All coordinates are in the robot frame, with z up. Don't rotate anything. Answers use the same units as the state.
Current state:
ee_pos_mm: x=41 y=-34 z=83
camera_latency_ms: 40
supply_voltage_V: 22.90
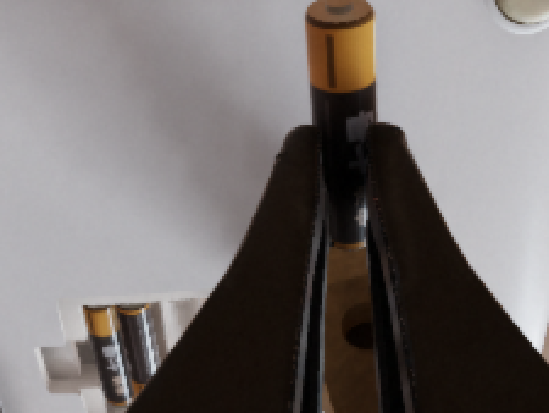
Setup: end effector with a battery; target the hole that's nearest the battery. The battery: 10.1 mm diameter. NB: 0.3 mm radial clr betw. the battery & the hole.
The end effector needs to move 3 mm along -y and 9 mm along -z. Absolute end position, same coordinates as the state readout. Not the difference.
x=41 y=-37 z=74
